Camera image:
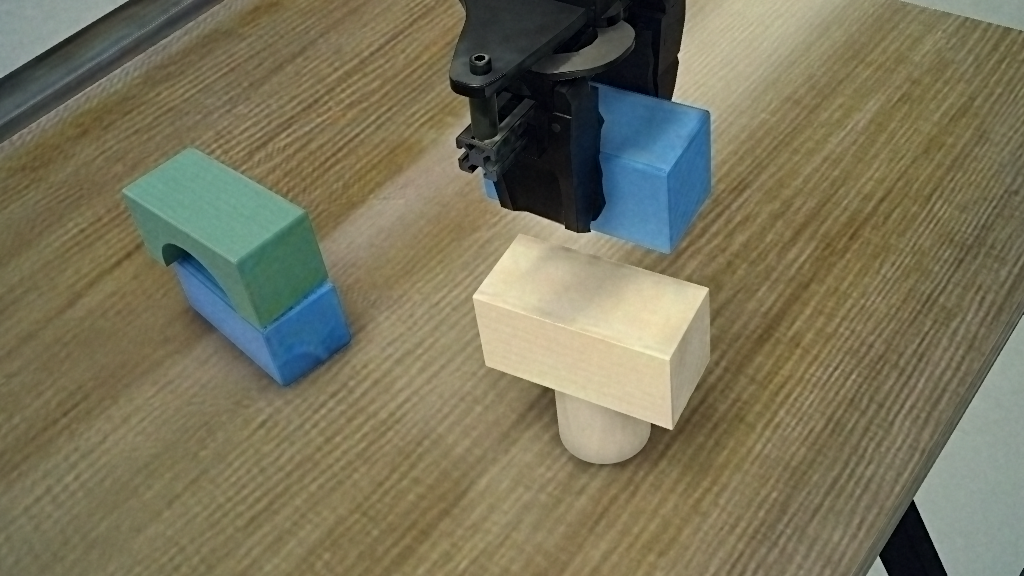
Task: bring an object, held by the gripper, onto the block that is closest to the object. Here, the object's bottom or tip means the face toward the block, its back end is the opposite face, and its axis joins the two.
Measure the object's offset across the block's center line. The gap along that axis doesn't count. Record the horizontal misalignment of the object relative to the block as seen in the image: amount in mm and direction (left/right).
4 mm right
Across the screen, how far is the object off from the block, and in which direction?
4 mm to the right
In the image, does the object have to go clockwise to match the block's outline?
No.
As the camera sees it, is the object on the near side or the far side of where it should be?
the far side
